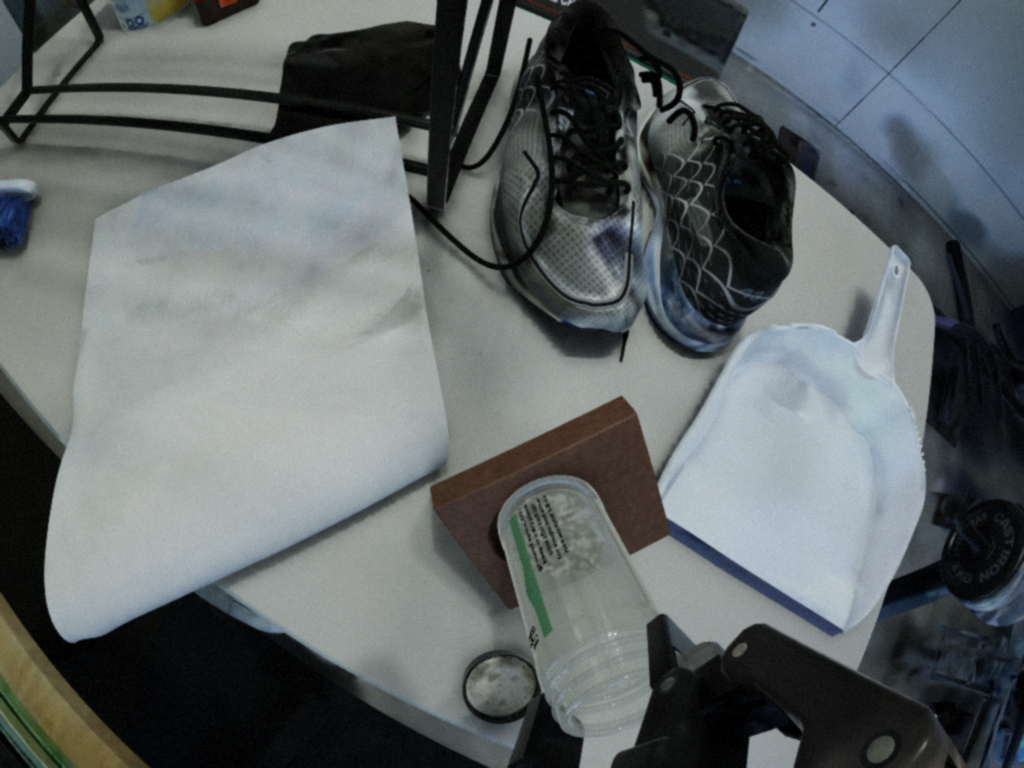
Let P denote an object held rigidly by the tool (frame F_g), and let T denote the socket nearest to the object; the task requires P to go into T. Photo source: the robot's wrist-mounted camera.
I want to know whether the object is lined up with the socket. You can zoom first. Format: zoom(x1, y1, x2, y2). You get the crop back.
zoom(290, 300, 750, 760)
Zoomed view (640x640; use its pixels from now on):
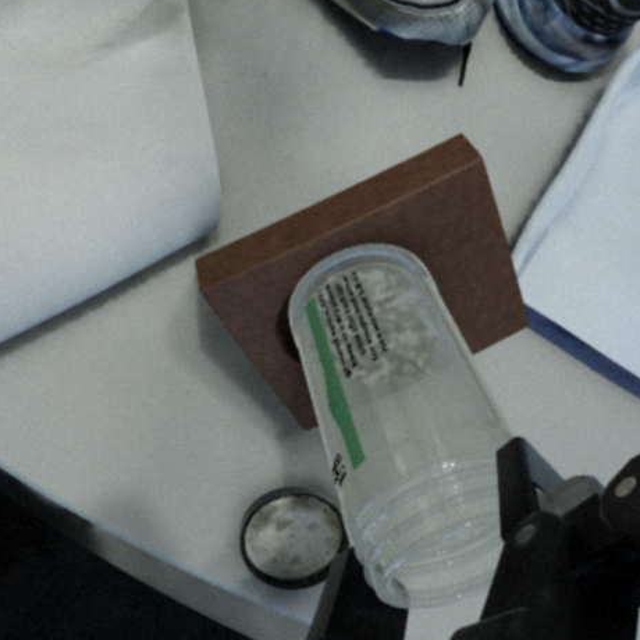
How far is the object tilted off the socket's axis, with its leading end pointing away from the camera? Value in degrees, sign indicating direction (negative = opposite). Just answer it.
2
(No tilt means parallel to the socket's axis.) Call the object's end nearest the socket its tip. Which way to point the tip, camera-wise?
Toward the camera.
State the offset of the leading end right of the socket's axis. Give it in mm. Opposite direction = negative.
5.9
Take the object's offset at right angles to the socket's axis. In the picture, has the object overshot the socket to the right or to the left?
It has overshot to the right.
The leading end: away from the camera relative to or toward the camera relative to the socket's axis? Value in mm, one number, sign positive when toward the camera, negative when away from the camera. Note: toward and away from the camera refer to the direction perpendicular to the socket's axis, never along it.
7.8
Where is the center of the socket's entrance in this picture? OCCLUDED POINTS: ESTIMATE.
[348, 318]
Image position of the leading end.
[360, 300]
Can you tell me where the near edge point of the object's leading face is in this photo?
[339, 247]
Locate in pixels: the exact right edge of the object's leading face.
[428, 273]
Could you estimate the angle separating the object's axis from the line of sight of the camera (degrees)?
43°
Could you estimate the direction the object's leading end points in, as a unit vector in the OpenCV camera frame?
[-0.19, -0.42, 0.89]
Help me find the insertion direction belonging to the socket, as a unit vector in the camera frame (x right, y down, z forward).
[-0.22, -0.44, 0.87]
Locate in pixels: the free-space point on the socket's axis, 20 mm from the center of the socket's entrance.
[364, 360]
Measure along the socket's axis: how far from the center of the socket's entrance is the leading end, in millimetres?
2.0 mm
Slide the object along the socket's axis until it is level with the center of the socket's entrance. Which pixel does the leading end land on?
[358, 296]
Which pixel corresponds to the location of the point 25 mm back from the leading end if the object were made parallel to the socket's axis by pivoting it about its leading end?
[383, 354]
